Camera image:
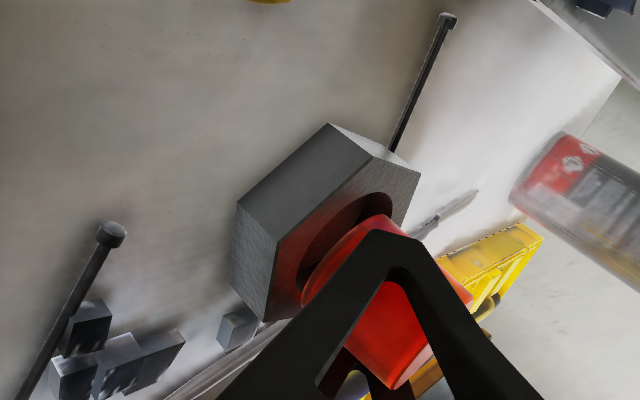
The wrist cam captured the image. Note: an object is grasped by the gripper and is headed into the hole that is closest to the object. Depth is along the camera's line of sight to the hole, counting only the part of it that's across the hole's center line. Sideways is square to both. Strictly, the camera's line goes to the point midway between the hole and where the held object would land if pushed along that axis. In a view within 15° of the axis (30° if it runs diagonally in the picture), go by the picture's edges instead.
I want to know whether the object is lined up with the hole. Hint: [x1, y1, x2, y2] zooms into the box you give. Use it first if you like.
[200, 110, 470, 380]
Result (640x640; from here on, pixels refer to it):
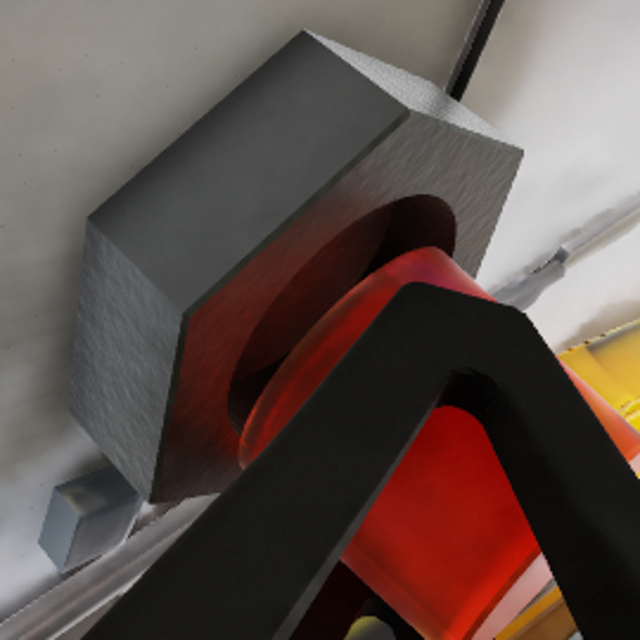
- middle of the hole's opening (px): x=347, y=322
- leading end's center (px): x=347, y=363
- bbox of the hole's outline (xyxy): [228, 194, 456, 440]
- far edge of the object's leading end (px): x=377, y=389
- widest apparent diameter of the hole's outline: 312 px
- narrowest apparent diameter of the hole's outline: 127 px
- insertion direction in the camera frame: [-0.65, -0.57, 0.49]
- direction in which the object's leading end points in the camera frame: [-0.68, -0.60, 0.41]
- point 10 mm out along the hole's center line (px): x=405, y=375
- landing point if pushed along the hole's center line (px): x=337, y=353

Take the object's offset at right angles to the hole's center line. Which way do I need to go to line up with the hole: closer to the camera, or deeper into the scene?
Closer to the camera.

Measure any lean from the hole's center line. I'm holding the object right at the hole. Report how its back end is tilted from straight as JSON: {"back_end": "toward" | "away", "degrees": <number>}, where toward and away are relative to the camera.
{"back_end": "away", "degrees": 5.1}

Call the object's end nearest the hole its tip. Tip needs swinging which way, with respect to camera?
Away from the camera.

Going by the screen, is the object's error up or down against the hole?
The error is down on the screen.

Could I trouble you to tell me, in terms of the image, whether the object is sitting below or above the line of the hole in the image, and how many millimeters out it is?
Below, 3.7 mm
